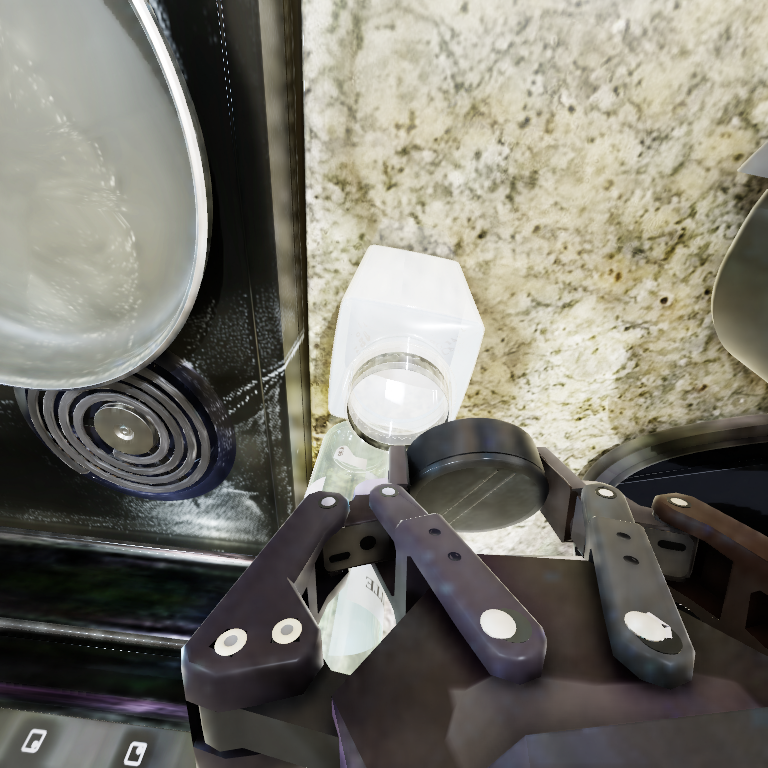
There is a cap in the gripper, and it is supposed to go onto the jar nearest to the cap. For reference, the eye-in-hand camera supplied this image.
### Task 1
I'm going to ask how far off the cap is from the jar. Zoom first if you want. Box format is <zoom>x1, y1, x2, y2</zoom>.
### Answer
<zoom>210, 220, 590, 600</zoom>
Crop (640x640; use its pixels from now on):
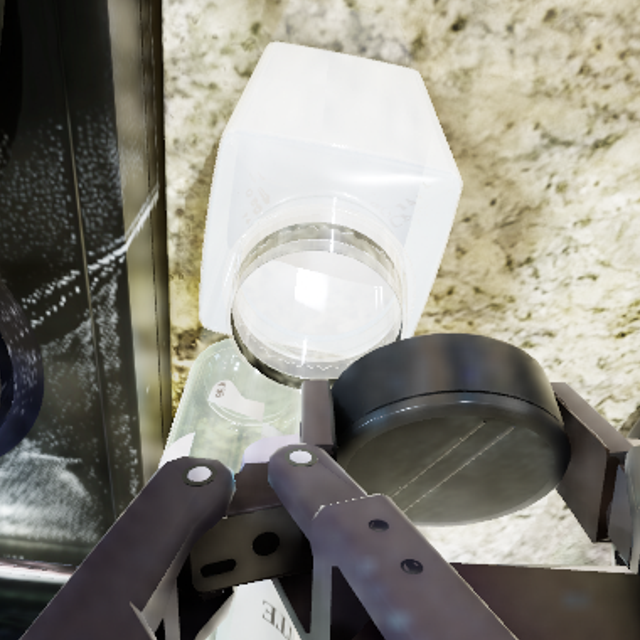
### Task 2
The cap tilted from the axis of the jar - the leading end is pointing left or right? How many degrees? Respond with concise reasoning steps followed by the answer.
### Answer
Leading end at (435, 404)
10 mm back along its center line: (441, 438)
If it were straight, that would be at (440, 433)
The difference has a component of 1.1 px right
At about 4.28 px/mm, that's 1.1 / 4.28 = 0.3 mm
Its tail end leans asin(0.3 / 10) = 2° that way, so its leading end points left
So: 2° left
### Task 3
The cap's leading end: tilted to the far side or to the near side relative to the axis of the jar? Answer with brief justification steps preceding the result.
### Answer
Leading end at (435, 404)
10 mm back along its center line: (441, 438)
If it were straight, that would be at (440, 433)
The difference has a component of 6.5 px to the far side
At about 3.05 px/mm, that's 6.5 / 3.05 = 2.1 mm
Its tail end leans asin(2.1 / 10) = 12° that way, so its leading end points to the near side
So: Near side
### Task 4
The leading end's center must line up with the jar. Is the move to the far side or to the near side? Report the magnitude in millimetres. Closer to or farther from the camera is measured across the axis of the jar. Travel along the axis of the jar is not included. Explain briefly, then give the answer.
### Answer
Leading end at (435, 404), jar at (315, 326)
Gap along the axis ≈ 16.6 mm
Pushed straight on, it lands at (428, 362)
Its miss has a component of 41.2 px to the far side
Scale that way ≈ 2.97 px/mm
Offset = 41.2 / 2.97 = 13.9 mm
So: 13.9 mm to the near side
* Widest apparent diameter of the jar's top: 183 px
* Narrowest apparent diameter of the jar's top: 149 px
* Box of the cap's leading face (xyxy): [327, 331, 549, 461]
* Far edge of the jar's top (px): (323, 395)
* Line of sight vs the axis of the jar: 36°
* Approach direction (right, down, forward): [0.07, -0.52, 0.85]
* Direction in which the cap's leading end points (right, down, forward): [0.02, -0.69, 0.73]
